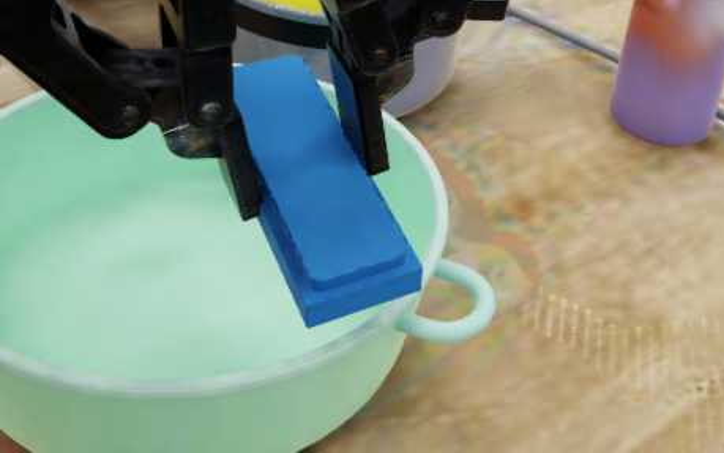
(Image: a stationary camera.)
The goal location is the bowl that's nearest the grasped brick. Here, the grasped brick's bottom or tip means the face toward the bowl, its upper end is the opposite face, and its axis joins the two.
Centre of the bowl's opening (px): (197,194)
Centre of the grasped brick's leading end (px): (305,190)
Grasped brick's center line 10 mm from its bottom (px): (305,165)
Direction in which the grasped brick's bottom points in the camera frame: [-0.15, 0.77, 0.62]
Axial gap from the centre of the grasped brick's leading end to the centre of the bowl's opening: 20.2 mm
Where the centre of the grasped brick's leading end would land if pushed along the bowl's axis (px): (302,242)
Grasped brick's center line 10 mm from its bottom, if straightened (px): (307,162)
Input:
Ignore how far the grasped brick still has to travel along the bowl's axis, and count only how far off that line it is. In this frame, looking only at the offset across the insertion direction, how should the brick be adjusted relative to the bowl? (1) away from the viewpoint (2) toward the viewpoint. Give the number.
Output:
1
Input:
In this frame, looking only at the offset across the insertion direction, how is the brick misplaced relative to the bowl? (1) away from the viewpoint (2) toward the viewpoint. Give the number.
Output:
2
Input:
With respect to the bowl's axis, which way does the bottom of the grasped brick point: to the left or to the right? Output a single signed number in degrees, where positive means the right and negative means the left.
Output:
4.2
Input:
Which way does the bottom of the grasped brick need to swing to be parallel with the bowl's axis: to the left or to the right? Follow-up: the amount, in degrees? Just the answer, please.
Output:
4.2° left
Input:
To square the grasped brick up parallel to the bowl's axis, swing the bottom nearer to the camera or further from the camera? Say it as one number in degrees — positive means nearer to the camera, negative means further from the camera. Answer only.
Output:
6.1
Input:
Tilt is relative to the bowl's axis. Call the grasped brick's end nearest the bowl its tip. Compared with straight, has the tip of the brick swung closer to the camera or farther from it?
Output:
farther
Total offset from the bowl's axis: 38.4 mm
